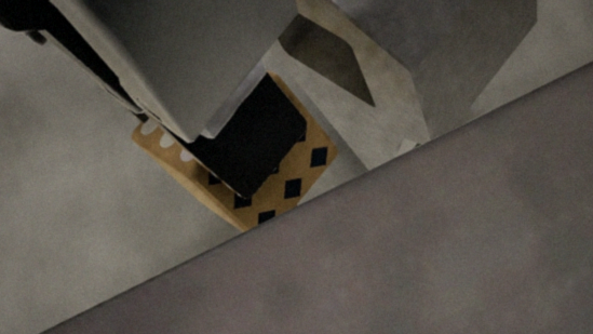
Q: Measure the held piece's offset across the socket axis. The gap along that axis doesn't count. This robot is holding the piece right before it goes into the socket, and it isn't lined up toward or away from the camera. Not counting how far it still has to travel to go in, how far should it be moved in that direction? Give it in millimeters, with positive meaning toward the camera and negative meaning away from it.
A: -2.9 mm
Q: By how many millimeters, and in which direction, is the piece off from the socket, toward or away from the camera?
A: 2.9 mm toward the camera
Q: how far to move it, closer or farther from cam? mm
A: farther, 2.9 mm
